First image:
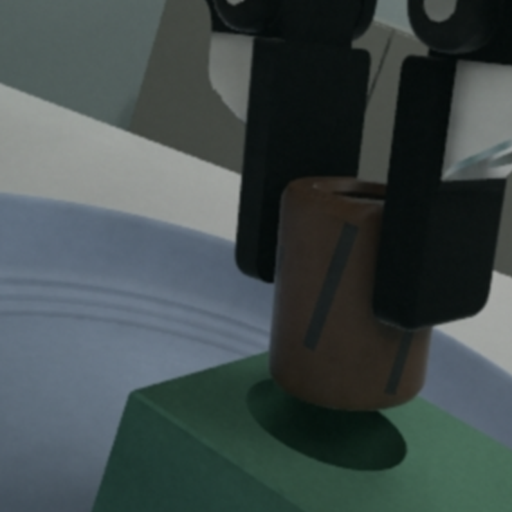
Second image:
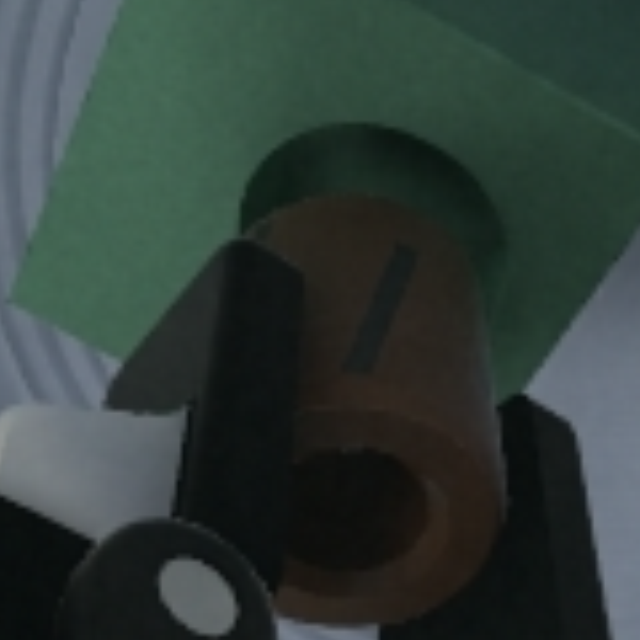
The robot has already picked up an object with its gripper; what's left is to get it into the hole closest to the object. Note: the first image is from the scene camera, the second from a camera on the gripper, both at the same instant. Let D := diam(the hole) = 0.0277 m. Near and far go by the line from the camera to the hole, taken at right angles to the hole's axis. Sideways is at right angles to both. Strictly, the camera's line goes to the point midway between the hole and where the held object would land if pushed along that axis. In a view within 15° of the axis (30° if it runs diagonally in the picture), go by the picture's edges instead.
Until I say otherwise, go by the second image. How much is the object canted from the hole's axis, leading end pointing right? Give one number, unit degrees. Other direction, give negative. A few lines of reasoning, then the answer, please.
Leading end at [348, 298]
30 mm back along its center line: [347, 511]
If it were straight, that would be at [253, 498]
The difference has a component of 90.5 px right
At about 12.57 px/mm, that's 90.5 / 12.57 = 7.2 mm
Its tail end leans asin(7.2 / 30) = 14° that way, so its leading end points left
Answer: -14
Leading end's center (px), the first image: [345, 382]
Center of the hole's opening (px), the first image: [327, 421]
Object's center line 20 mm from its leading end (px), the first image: [358, 262]
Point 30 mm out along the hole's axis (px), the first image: [392, 254]
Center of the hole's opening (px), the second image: [370, 249]
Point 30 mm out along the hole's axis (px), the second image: [283, 431]
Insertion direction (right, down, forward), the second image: [0.22, -0.55, 0.81]
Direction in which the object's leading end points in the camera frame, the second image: [-0.03, -0.58, 0.81]
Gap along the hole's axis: 7.0 mm
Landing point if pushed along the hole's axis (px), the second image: [365, 262]
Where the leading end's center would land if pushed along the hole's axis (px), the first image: [331, 418]
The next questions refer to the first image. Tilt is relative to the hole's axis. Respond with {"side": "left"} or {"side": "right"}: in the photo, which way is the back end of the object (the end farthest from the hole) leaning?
{"side": "left"}
